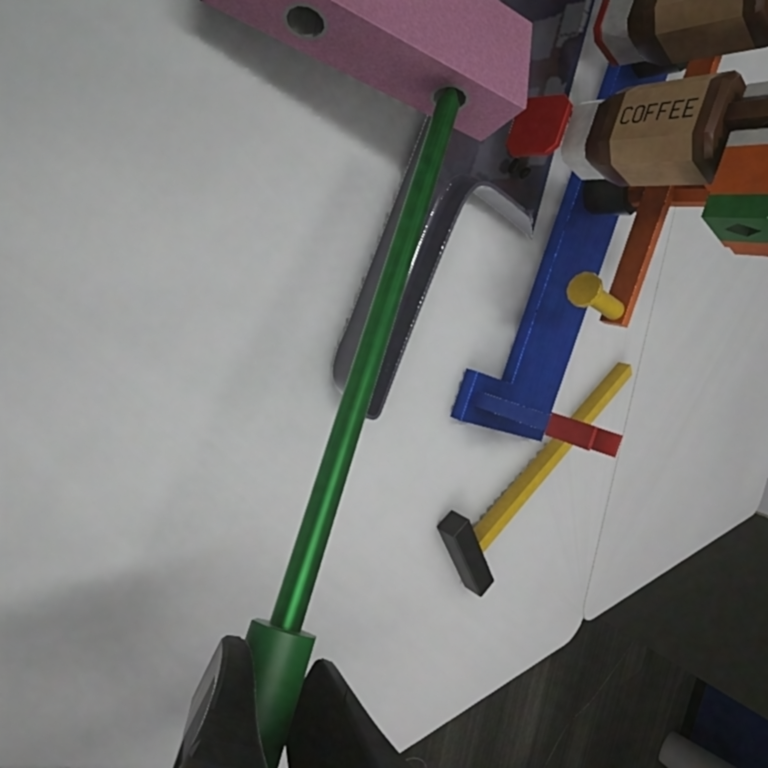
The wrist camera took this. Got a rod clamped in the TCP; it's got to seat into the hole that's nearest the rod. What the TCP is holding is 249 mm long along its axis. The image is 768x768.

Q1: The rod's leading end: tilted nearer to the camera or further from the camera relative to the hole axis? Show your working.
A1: If it were straight, the rod would be seen about 52° from end-on
It's seen about 42° from end-on
Its rear end leans 52 - 42 = 10° nearer to the camera, so its leading end points further from the camera
=> Further

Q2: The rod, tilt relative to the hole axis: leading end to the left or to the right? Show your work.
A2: Leading end at [452, 91]
50 mm back along its center line: [421, 188]
If it were straight, that would be at [440, 205]
The difference has a component of 20.3 px to the left
At about 2.65 px/mm, that's 20.3 / 2.65 = 7.7 mm
Its rear end leans asin(7.7 / 50) = 9° that way, so its leading end points to the right
=> Right

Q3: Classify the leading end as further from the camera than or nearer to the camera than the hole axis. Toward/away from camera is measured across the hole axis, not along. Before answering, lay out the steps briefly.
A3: Leading end at [452, 91], hole at [449, 98]
Gap along the axis ≈ 3.1 mm
Pushed straight in, it lands at [453, 84]
Its miss has a component of 14.5 px nearer to the camera
Scale that way ≈ 1.72 px/mm
Offset = 14.5 / 1.72 = 8.4 mm
=> Nearer
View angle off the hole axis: 52°
